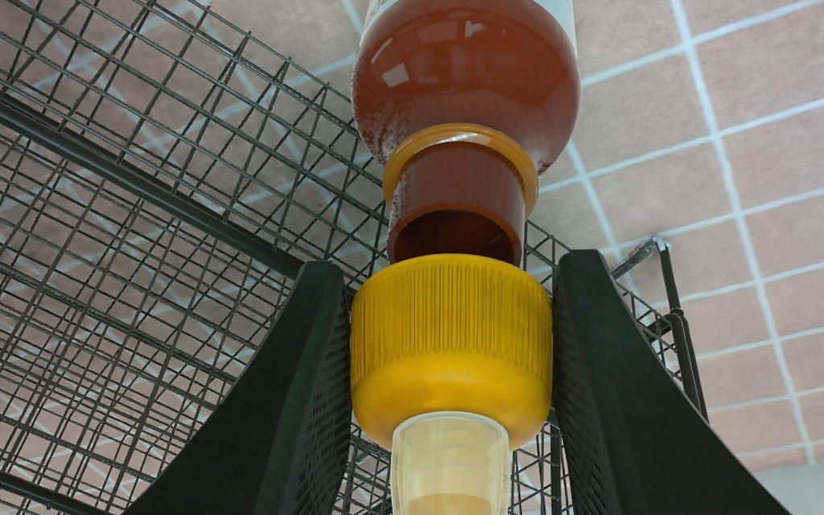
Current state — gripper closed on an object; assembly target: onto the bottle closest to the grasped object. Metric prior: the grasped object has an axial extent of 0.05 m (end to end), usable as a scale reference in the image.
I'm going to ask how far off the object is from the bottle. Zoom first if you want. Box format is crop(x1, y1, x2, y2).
crop(120, 55, 580, 515)
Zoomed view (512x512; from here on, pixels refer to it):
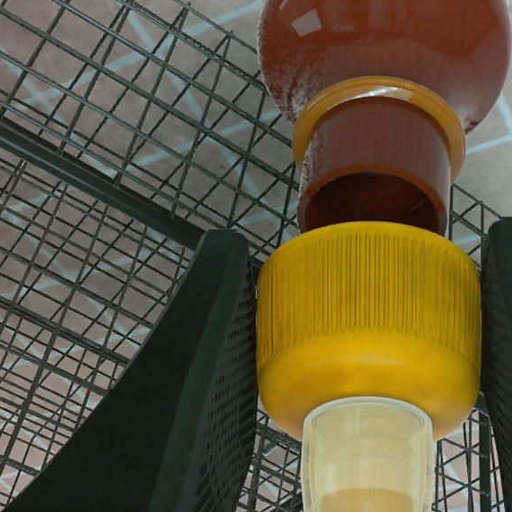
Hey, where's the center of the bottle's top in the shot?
(371, 222)
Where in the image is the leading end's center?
(368, 286)
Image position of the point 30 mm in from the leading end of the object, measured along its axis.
(369, 484)
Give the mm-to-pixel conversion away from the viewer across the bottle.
4.5
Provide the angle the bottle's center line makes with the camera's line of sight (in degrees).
44°
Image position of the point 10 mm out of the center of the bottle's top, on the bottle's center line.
(368, 268)
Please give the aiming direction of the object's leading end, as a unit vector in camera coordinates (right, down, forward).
[0.02, -0.80, 0.60]
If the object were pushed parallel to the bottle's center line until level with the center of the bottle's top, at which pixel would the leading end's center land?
(374, 214)
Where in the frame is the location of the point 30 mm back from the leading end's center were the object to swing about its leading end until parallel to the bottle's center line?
(354, 467)
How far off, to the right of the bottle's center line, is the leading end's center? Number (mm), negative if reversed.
0.3
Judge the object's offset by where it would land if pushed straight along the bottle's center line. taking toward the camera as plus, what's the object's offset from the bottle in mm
+2.0 mm
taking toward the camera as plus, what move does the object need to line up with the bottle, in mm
-2.0 mm
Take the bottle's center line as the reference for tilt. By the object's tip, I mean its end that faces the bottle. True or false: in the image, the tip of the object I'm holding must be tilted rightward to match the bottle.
True
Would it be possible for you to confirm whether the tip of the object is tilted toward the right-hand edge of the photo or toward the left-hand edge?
It is tilted toward the left-hand edge.
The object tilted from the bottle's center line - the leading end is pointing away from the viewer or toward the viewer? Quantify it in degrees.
Toward, 9°
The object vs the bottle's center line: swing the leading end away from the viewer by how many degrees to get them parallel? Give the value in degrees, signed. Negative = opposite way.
9
